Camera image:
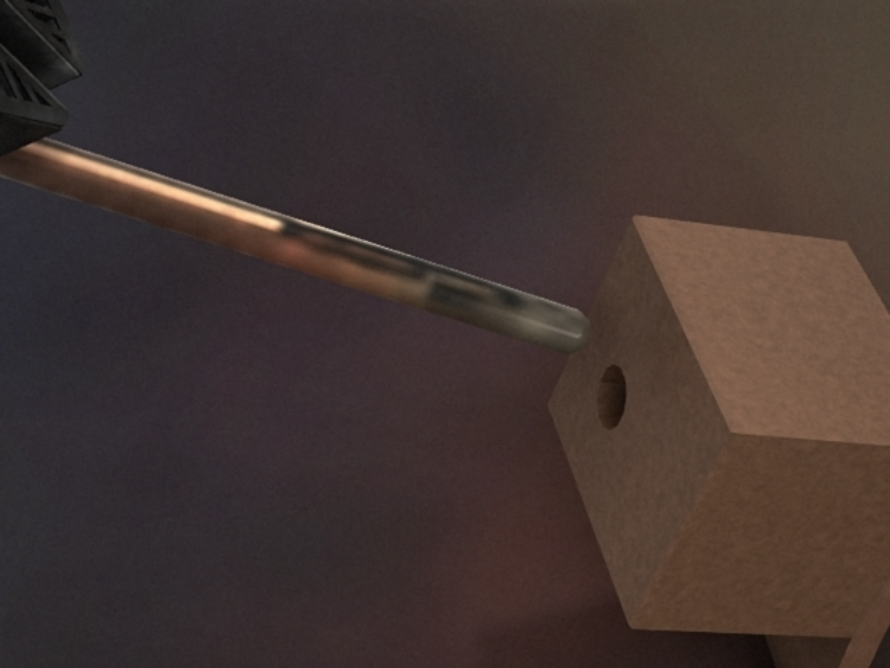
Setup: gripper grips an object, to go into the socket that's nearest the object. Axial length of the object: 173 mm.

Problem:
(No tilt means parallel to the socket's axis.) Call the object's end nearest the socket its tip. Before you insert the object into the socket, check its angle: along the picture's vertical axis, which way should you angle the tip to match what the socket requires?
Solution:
Up
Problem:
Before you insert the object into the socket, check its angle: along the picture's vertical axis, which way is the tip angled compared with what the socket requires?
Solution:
Down
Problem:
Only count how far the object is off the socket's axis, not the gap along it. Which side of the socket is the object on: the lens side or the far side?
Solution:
the lens side
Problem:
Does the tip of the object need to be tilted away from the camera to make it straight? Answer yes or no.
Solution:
yes
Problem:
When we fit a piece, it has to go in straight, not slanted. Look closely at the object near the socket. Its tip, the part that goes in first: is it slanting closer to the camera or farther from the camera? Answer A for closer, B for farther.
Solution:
A
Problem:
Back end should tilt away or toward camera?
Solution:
toward
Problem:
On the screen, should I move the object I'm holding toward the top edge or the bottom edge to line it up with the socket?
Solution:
bottom
